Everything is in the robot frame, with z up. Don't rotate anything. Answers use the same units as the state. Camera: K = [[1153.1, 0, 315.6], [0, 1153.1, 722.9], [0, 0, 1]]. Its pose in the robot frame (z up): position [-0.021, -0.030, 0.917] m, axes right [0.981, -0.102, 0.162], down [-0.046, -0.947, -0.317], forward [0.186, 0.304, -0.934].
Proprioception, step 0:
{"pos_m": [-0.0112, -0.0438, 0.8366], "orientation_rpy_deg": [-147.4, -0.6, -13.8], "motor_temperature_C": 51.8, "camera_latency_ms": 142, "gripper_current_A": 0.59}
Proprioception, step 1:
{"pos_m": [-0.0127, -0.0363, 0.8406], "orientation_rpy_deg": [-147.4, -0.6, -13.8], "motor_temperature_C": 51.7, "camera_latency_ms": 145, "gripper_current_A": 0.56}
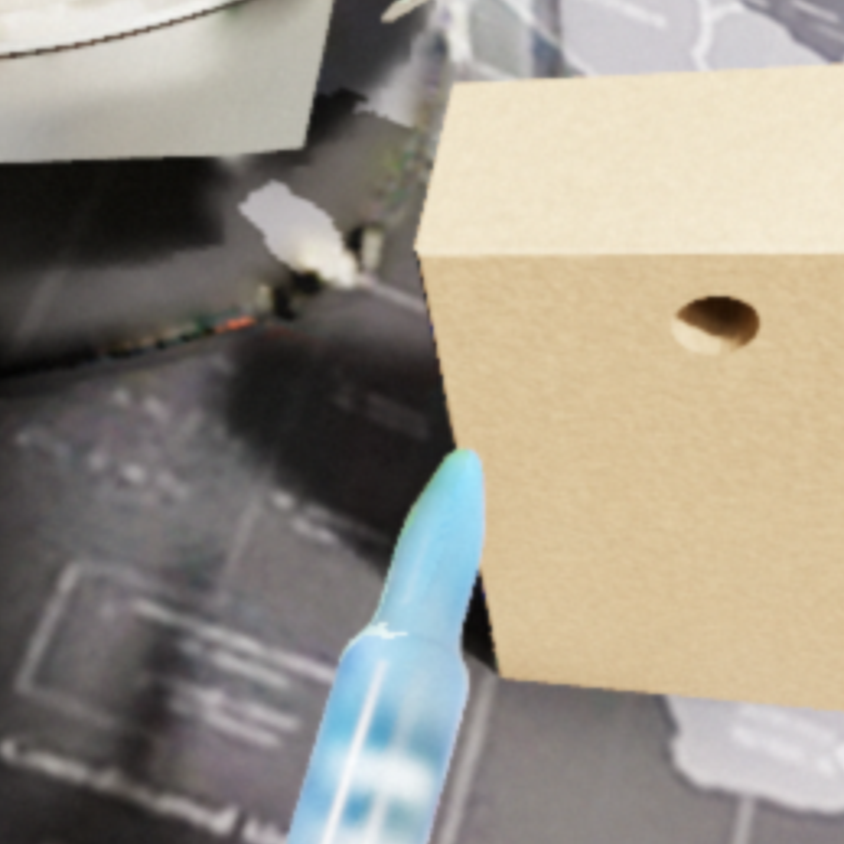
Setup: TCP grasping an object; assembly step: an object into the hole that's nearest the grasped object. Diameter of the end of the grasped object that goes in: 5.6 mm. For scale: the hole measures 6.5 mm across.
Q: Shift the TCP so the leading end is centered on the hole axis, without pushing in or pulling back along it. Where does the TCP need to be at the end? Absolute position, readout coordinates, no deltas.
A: [0.0042, -0.0419, 0.8363]
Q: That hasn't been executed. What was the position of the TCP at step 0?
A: [-0.0112, -0.0438, 0.8366]
